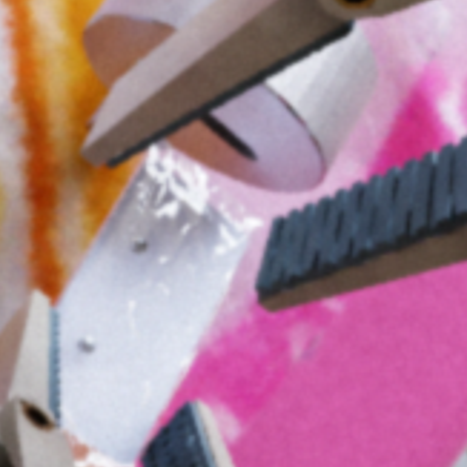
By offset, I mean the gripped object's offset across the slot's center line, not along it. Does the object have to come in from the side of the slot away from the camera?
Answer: Yes
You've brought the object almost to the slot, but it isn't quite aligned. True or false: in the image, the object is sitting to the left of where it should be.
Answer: False
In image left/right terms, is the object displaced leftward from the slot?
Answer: No
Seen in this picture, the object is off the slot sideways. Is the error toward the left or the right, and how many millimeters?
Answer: Toward the right, 12 mm
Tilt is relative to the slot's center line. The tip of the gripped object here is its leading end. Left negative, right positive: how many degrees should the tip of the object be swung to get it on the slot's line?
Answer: 2°
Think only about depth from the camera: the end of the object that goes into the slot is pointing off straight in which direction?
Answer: Away from the camera
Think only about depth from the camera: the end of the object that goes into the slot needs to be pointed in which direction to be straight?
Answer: Toward the camera
